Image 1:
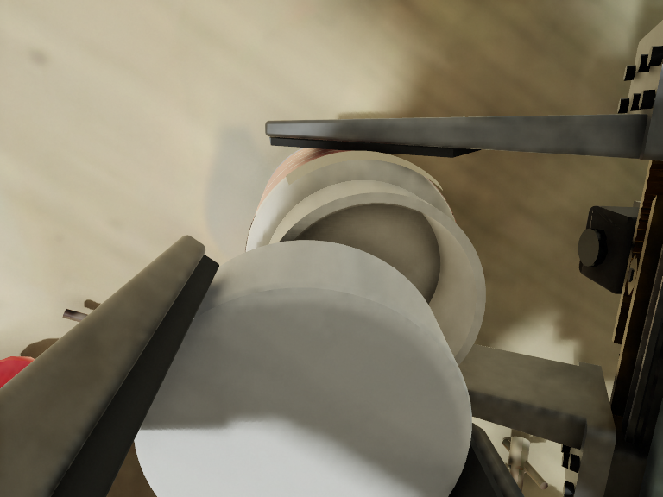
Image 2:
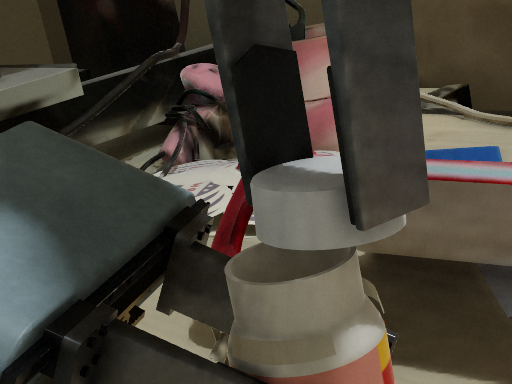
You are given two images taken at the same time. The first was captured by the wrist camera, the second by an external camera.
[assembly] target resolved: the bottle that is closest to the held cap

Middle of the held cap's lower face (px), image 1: (307,370)
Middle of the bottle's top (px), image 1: (373,307)
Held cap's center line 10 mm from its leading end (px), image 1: (305,403)
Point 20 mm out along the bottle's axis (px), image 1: (395,354)
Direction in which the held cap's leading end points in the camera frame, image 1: [-0.02, -0.32, 0.95]
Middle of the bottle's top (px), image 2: (289,256)
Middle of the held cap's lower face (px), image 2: (330,226)
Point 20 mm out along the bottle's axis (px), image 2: (278,202)
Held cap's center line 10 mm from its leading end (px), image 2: (327,198)
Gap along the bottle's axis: 6 mm
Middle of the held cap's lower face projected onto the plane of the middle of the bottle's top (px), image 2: (333,243)
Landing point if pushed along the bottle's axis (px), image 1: (306,354)
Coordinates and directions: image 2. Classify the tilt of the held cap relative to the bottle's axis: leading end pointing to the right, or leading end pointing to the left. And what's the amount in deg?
5° left
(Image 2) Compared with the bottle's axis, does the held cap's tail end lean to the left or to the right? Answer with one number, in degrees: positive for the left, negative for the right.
-5
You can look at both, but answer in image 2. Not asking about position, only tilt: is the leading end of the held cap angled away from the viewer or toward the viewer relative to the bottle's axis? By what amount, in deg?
2° toward
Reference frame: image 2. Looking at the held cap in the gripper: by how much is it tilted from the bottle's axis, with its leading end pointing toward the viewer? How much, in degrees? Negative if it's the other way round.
2
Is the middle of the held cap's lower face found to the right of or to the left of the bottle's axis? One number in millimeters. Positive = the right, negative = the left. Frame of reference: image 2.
16
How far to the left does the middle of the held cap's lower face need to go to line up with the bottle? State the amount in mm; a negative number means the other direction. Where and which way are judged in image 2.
16
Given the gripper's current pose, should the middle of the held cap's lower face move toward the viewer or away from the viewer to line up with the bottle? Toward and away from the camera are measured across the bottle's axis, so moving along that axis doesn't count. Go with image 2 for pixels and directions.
Toward
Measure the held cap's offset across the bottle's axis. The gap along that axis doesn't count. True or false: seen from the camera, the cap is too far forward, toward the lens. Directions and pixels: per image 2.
False
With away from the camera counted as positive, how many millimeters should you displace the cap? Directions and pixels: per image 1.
-7 mm
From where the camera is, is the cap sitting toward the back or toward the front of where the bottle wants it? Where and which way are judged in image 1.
back
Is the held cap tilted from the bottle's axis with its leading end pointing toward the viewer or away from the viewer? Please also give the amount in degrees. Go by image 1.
3° toward
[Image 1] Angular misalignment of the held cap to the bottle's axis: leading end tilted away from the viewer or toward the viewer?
Toward
